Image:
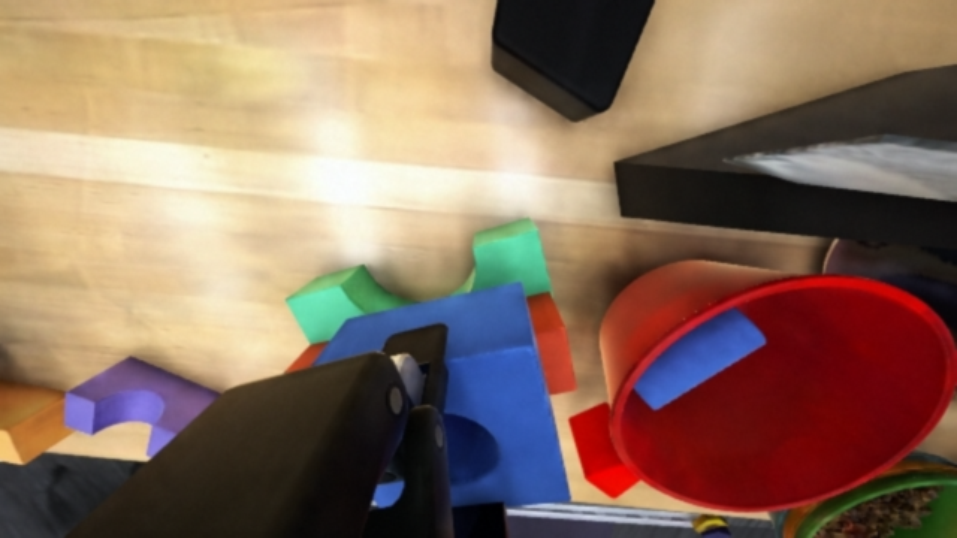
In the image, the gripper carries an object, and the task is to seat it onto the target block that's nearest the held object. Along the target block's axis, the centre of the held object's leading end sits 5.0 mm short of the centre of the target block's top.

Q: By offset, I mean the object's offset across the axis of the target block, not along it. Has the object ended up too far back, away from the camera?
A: No
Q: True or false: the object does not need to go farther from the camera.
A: False
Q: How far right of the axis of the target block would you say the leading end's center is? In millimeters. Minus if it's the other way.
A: 14.7
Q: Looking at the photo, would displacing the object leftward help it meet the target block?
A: Yes
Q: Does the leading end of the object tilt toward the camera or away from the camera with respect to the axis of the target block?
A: Toward
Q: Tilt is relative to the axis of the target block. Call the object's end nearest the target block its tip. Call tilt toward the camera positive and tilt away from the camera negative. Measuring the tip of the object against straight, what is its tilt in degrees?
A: +4.7°
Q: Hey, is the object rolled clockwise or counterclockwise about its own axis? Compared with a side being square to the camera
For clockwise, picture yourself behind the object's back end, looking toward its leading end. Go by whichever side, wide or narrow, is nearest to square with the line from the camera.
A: Counterclockwise
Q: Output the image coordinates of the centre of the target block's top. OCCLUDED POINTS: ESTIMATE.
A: x=420, y=390
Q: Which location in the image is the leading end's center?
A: x=456, y=368
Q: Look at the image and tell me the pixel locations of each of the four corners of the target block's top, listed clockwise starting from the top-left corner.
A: x=267, y=388, x=566, y=326, x=578, y=392, x=301, y=442
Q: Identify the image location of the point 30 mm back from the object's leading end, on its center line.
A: x=447, y=429
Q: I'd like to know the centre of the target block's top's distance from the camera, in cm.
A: 16.0 cm
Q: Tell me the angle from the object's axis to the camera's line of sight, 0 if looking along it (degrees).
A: 44.4°
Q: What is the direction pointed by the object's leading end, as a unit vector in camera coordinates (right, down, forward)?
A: [0.05, -0.43, 0.90]
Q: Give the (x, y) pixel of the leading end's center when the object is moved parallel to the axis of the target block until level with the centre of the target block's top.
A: x=458, y=361
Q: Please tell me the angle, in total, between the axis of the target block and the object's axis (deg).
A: 4.7°
